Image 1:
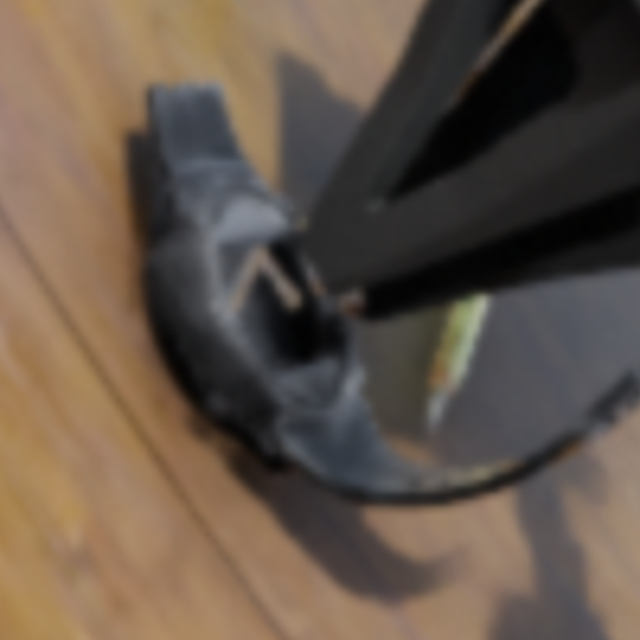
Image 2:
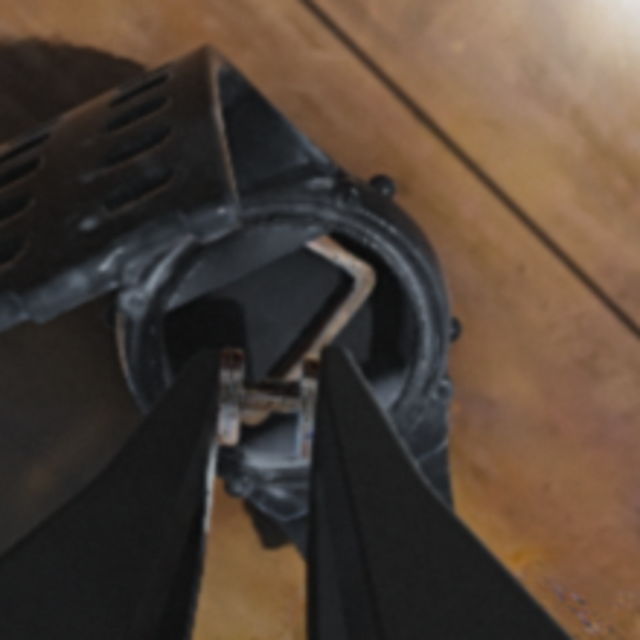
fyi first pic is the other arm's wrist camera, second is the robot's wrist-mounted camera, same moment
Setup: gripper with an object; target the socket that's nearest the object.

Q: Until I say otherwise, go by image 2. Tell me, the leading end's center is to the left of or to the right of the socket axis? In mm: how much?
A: Left, 3.4 mm
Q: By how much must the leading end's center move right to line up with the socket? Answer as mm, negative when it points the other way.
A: 3.4
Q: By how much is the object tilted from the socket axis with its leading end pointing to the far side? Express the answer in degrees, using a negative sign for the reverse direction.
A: -4
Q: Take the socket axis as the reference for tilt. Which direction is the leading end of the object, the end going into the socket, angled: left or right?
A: right
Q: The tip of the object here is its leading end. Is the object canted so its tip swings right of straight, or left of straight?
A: Right
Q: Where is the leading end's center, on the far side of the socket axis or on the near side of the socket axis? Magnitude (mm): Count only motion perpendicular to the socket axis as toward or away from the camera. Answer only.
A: Far side, 2.5 mm
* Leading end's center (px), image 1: [322, 271]
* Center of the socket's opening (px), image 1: [282, 299]
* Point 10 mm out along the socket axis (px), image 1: [326, 274]
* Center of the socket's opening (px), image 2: [289, 348]
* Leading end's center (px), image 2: [270, 395]
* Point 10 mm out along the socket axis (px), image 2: [296, 384]
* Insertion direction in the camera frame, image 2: [-0.06, -0.25, 0.97]
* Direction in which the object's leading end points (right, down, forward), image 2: [0.05, -0.32, 0.95]
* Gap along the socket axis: 7.5 mm
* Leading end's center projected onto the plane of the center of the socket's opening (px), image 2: [267, 368]
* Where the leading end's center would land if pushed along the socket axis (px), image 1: [290, 289]
